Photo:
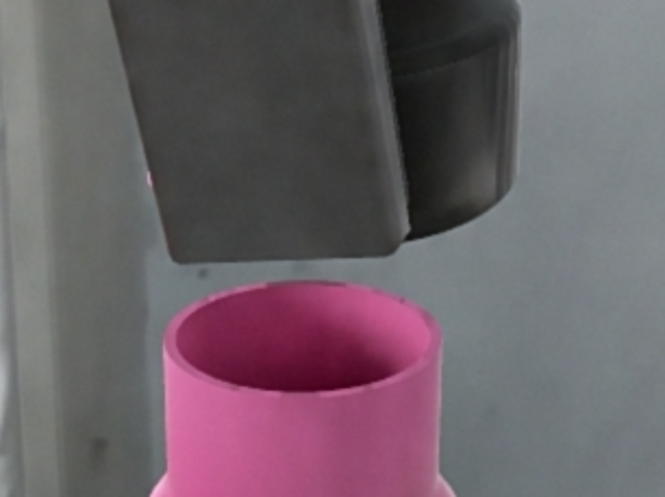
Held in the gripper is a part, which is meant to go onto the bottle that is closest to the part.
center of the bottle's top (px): [301, 336]
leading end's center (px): [330, 170]
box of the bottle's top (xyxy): [163, 280, 443, 397]
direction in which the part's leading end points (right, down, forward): [0.10, 0.86, 0.50]
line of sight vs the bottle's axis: 65°
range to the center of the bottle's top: 24.4 cm
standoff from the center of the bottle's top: 18.5 mm

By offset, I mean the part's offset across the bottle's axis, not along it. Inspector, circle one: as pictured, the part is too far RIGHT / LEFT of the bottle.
Right

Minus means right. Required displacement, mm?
2.8 mm

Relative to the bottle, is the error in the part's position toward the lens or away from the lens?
Toward the lens

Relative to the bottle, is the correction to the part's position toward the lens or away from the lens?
Away from the lens

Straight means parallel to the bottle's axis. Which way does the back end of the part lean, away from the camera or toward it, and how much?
Toward the camera, 3 degrees.

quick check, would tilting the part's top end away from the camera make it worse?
no

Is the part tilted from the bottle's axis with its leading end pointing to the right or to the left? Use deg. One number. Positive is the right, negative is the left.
1
